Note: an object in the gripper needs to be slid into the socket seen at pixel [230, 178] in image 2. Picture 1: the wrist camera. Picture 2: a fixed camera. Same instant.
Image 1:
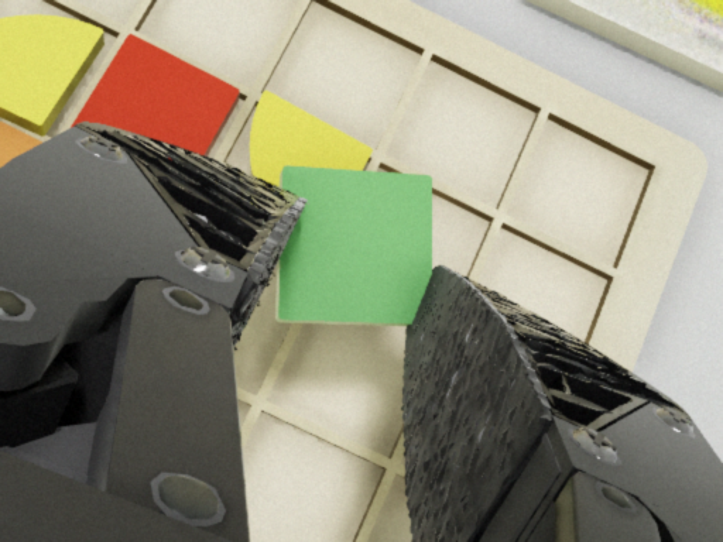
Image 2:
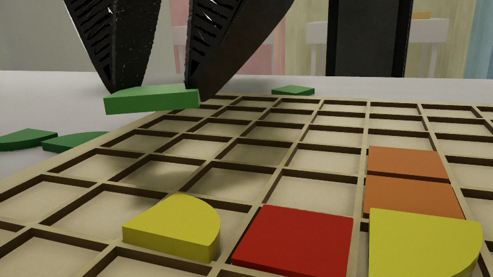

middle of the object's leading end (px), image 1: (352, 250)
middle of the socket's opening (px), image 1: (224, 305)
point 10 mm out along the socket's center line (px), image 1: (225, 295)
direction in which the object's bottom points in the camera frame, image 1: [-0.20, 0.15, 0.97]
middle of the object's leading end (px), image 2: (159, 104)
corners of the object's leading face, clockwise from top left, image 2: (105, 115), (128, 100), (202, 95), (198, 107)
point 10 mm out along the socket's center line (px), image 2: (228, 153)
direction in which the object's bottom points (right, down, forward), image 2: [0.06, 0.96, 0.26]
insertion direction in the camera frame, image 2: [0.03, 0.94, 0.33]
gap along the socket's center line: 30.6 mm
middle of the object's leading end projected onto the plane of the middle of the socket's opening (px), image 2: (170, 188)
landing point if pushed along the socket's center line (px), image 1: (328, 285)

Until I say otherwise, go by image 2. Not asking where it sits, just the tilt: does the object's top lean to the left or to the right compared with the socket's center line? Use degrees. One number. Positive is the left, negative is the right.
1

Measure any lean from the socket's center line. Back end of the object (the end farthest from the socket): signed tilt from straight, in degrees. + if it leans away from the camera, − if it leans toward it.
4°

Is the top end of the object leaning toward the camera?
No

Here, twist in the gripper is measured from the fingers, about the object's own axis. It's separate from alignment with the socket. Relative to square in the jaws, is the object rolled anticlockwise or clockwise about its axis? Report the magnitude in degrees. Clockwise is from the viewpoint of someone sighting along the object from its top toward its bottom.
anticlockwise, 23°

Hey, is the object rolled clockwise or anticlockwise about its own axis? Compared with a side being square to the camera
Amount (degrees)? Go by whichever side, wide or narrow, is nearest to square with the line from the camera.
clockwise, 10°

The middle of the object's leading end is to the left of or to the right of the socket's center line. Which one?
left

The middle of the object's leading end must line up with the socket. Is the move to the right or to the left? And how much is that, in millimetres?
right, 21.7 mm

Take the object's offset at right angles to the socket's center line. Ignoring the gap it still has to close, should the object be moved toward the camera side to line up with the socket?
No

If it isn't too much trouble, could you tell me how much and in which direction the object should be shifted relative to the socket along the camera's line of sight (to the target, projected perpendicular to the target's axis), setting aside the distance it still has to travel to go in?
3.2 mm away from the camera

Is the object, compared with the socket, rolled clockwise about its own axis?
no

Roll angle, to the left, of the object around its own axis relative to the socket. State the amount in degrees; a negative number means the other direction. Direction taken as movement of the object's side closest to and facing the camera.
-24

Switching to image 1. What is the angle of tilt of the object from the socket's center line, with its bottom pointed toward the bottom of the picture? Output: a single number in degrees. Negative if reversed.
-4

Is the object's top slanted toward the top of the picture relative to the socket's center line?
no

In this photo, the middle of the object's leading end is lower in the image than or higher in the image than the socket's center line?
higher

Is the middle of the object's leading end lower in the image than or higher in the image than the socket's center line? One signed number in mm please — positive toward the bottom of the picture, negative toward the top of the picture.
-4.8
